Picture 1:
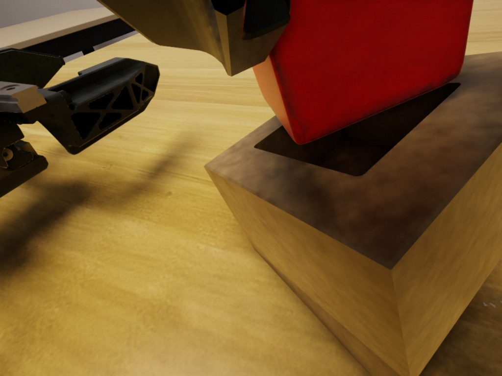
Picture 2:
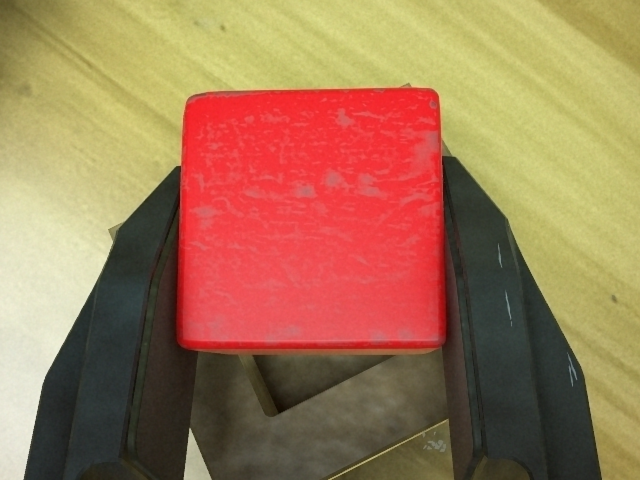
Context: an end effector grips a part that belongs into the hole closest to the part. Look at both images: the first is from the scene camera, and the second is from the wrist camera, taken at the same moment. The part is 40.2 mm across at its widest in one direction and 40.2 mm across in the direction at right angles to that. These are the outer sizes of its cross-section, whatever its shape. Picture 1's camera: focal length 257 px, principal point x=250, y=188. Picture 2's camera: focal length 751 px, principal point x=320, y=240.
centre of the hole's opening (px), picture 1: x=343, y=119
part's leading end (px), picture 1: x=339, y=90
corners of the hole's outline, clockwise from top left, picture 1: x=252, y=147, x=333, y=87, x=463, y=82, x=360, y=177
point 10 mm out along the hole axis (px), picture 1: x=335, y=86
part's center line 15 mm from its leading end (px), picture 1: x=332, y=35
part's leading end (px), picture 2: x=325, y=254
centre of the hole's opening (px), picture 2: x=315, y=284
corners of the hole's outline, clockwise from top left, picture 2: x=188, y=243, x=359, y=159, x=450, y=327, x=267, y=420
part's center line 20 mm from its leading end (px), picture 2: x=318, y=237
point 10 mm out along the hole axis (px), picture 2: x=309, y=273
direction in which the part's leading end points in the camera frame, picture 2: [0.07, 0.17, 0.98]
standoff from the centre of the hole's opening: 7 mm
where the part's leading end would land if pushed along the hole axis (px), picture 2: x=328, y=262
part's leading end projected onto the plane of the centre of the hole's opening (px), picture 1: x=344, y=111
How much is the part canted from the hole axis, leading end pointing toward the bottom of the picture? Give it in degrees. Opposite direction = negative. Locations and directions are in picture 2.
-6
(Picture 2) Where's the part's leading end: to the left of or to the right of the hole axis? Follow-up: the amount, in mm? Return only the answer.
3 mm right
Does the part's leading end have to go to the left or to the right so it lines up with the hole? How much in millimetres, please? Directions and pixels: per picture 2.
3 mm left
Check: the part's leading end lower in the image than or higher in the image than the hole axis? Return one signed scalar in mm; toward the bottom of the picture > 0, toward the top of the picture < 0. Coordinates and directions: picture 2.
-5
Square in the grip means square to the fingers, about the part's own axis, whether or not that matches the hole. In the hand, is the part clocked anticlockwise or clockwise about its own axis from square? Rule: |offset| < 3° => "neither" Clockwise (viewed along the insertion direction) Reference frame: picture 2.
neither
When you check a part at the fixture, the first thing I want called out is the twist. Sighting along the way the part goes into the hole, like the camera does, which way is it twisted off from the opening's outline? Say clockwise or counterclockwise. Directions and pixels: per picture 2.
clockwise
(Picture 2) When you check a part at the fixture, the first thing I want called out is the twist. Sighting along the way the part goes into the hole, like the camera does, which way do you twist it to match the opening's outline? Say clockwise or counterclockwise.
counterclockwise
